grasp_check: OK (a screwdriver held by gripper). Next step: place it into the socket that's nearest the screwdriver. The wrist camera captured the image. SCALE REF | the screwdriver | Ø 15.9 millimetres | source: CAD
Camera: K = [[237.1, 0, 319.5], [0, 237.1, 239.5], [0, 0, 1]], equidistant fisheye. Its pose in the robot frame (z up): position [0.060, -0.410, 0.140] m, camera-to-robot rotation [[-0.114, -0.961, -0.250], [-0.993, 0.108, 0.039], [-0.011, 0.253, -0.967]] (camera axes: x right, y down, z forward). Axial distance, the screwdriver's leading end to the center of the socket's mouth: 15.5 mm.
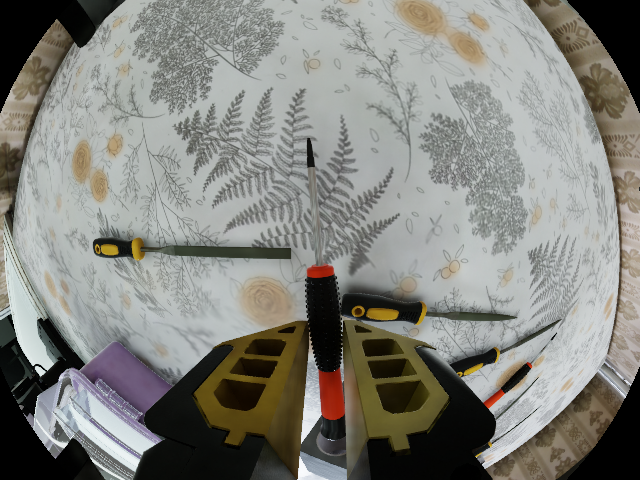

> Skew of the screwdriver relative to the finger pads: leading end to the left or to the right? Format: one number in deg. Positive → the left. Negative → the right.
-4.3
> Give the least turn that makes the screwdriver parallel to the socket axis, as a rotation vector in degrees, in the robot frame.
[0, -9, 1]
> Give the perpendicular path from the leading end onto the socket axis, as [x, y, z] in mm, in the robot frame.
[0.0, 0.2, -1.9]
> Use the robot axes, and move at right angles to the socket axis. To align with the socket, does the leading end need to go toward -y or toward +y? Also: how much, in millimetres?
0 mm
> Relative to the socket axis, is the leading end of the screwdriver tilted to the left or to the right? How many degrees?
2.3° left
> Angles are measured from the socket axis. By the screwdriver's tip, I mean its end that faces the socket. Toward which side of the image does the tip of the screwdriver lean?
Left
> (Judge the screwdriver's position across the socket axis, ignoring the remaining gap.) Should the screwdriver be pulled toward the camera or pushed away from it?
pushed
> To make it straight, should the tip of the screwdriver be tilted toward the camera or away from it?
The tip should be tilted 9.1° away from the camera.
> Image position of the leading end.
[335, 430]
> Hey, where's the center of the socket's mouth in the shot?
[336, 439]
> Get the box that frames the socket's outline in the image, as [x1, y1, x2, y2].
[318, 425, 354, 454]
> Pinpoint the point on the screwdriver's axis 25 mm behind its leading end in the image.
[332, 401]
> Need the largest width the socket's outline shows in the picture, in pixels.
36
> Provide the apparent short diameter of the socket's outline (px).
29
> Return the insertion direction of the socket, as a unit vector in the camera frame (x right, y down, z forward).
[0.11, 0.96, 0.25]
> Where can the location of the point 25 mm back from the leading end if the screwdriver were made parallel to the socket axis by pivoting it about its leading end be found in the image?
[331, 407]
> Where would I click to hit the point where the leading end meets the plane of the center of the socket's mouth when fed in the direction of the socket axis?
[336, 442]
